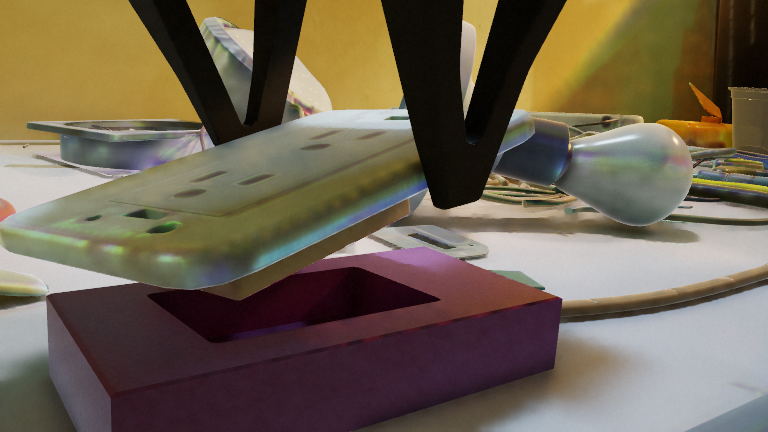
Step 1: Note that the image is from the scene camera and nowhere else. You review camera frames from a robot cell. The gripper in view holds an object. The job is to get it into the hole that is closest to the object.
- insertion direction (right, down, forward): [-0.06, 0.98, 0.21]
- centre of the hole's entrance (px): (298, 297)
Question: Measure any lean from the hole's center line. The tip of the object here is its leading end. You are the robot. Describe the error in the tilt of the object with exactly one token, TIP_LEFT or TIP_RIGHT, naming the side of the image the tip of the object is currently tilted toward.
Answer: TIP_RIGHT
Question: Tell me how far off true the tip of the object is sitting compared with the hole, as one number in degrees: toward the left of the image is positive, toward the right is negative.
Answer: -13.3°
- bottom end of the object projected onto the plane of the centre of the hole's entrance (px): (290, 281)
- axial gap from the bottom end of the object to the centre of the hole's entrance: 10 mm
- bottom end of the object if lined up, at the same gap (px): (299, 260)
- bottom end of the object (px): (291, 246)
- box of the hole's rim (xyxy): [147, 268, 440, 340]
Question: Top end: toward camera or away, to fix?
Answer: away
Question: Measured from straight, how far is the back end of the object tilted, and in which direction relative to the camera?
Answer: 6.4°, toward the camera
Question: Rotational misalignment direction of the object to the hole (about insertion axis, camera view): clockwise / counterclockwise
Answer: counterclockwise
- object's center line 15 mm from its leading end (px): (280, 193)
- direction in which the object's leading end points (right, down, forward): [0.15, 0.93, 0.33]
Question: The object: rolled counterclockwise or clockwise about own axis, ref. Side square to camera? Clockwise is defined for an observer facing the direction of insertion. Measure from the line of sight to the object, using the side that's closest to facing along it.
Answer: counterclockwise
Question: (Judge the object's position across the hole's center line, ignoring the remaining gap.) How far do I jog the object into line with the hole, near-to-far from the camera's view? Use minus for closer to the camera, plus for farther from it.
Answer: -13 mm
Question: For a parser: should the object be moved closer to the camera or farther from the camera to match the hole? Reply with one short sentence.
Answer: It should be moved closer to the camera.
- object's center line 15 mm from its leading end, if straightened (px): (293, 191)
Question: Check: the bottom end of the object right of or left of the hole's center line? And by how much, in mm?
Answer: 2 mm left
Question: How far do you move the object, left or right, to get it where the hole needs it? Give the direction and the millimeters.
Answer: 2 mm right
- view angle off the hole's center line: 70.9 deg
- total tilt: 14.7 deg
